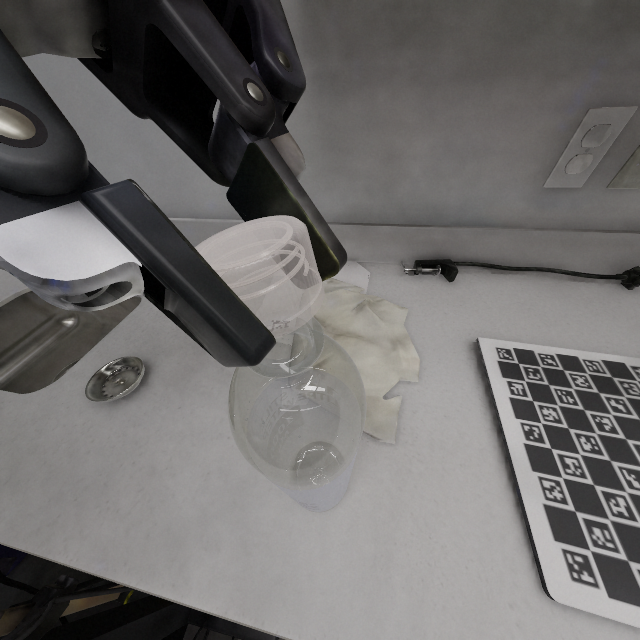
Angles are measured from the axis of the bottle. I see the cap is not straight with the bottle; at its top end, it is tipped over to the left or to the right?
It is tipped to the left.
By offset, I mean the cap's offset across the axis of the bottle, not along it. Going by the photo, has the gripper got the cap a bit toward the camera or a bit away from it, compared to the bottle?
A bit toward the camera, 3.8 mm.
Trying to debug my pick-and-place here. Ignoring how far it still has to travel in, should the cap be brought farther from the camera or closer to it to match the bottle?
Farther
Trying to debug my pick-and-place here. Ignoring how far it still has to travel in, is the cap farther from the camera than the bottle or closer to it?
Closer
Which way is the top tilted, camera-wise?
Away from the camera.
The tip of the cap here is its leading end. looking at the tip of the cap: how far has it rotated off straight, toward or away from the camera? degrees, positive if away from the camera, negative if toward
-7°
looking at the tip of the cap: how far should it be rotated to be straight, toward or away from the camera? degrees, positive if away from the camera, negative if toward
+7°
